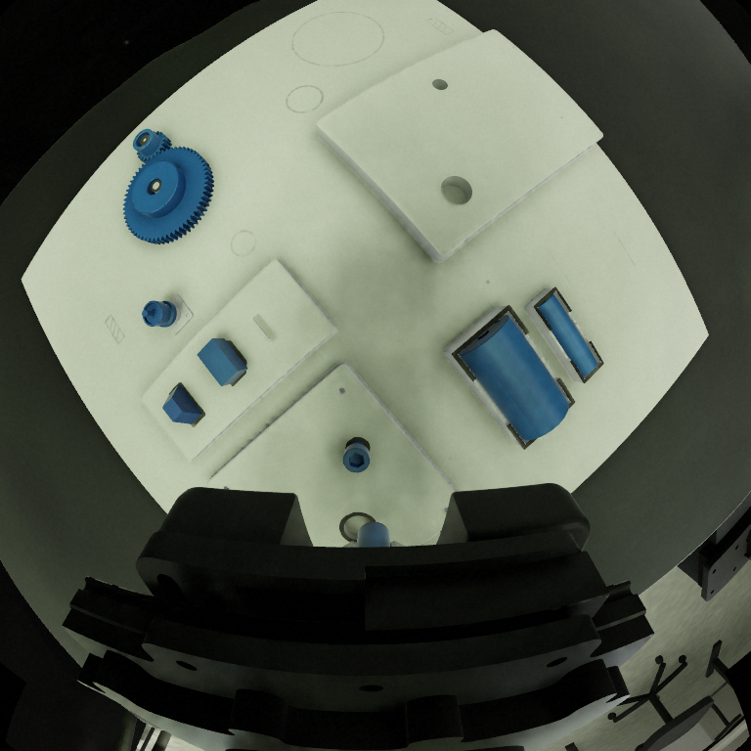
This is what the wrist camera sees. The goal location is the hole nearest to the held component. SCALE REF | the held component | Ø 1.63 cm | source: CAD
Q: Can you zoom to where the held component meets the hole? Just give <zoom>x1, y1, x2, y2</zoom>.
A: <zoom>340, 490, 440, 590</zoom>
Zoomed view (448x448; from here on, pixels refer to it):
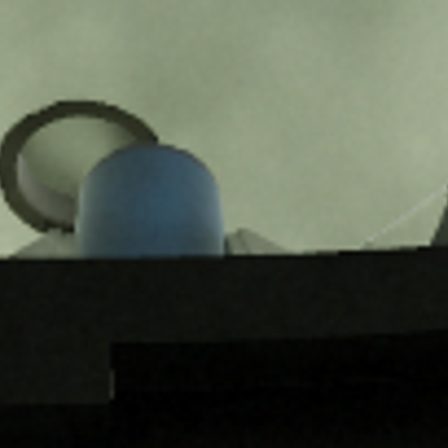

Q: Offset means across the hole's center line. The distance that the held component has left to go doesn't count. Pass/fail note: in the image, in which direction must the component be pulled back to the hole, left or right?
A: Left

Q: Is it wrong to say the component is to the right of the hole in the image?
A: No

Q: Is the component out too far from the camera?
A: No

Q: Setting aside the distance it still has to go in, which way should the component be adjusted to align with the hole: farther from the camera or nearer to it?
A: Farther

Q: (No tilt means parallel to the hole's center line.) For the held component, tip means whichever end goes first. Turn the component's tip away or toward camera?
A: toward

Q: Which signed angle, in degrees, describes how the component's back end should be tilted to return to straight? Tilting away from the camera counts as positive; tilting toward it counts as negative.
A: +5°
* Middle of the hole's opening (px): (83, 173)
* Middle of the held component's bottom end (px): (150, 203)
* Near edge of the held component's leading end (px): (152, 140)
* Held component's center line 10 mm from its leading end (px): (150, 244)
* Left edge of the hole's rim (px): (15, 171)
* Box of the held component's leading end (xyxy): [78, 141, 221, 264]
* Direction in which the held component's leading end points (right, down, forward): [-0.01, -0.02, 1.00]
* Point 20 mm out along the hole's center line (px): (78, 259)
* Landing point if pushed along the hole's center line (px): (148, 118)
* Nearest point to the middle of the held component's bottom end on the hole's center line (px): (78, 262)
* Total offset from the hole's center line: 11.8 mm
